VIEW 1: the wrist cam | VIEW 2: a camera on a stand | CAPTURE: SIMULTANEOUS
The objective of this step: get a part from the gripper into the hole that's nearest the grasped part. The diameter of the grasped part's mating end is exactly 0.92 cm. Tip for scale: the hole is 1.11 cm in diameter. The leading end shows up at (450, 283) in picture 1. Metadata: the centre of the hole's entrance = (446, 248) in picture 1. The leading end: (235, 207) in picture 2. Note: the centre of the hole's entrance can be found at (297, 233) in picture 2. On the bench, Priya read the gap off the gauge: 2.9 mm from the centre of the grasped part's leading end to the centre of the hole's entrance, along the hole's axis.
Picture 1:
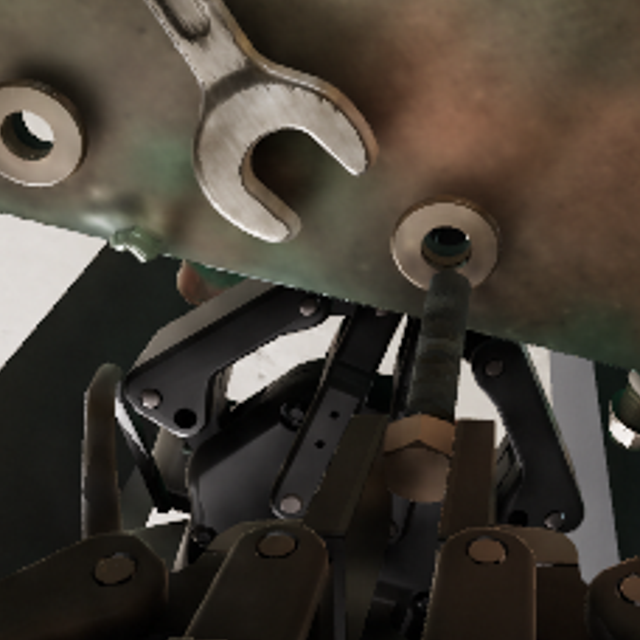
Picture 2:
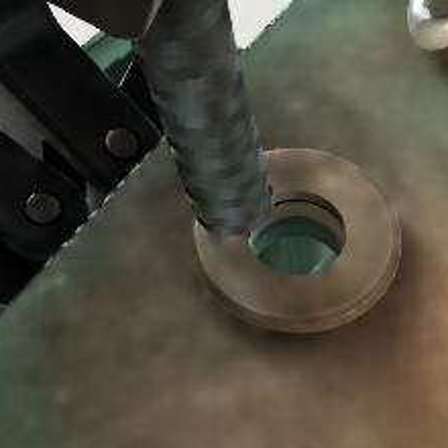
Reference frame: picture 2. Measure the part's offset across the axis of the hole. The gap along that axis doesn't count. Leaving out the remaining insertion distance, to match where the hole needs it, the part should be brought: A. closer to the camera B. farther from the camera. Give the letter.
A
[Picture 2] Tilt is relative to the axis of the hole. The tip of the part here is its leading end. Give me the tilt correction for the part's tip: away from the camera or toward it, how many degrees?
Away from the camera, 6°
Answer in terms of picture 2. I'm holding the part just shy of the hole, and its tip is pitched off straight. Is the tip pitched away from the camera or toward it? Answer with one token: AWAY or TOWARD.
TOWARD
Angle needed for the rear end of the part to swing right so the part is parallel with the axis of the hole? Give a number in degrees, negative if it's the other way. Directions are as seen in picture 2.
8
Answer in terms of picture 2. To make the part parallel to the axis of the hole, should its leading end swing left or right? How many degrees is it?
left, 8 deg
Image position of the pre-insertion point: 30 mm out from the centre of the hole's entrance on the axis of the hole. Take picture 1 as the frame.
(434, 335)
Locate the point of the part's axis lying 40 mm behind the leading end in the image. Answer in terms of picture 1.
(425, 443)
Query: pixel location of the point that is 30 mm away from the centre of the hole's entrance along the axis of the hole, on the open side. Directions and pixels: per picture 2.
(296, 61)
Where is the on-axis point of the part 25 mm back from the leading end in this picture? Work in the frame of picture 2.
(183, 39)
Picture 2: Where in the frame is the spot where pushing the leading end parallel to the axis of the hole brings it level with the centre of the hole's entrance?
(236, 221)
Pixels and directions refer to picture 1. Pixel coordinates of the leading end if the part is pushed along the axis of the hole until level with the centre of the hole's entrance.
(451, 276)
